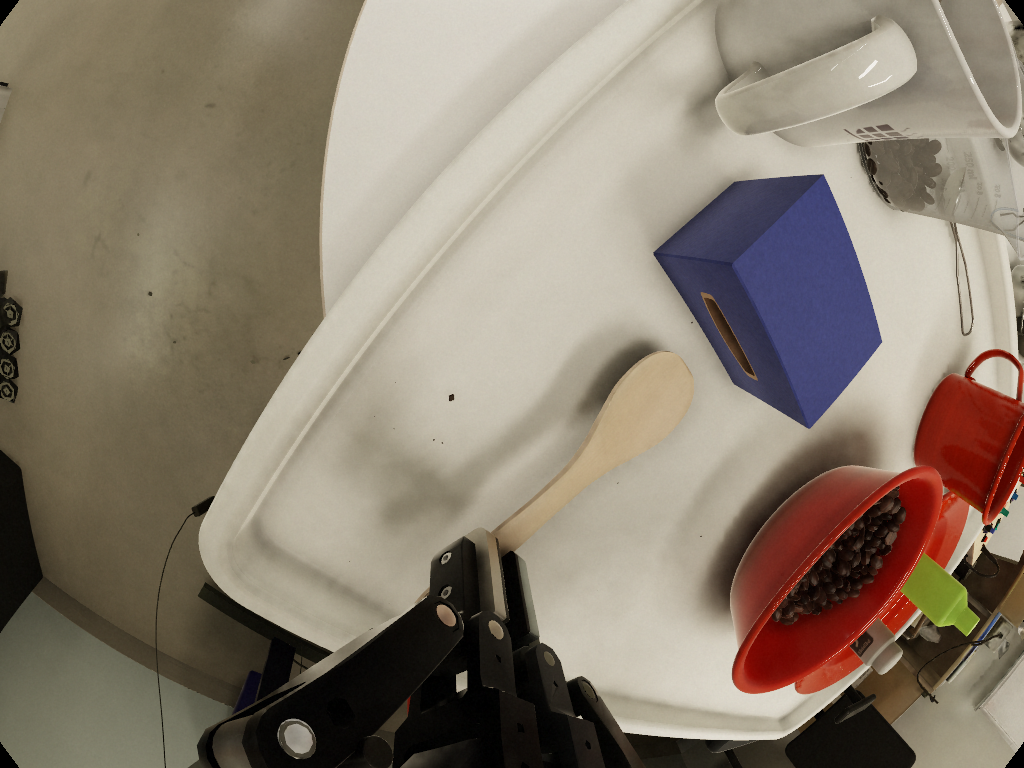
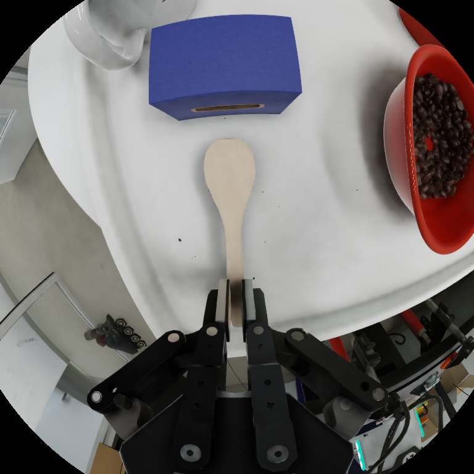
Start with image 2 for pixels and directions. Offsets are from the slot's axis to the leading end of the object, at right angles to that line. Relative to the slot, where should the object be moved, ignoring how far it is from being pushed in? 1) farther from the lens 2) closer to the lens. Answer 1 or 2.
2
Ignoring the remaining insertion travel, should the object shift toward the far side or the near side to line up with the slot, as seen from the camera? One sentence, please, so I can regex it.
It should shift toward the near side.
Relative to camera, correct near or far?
Near
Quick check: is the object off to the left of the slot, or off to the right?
It's off to the left.
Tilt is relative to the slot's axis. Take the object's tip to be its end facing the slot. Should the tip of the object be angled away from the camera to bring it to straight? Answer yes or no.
no
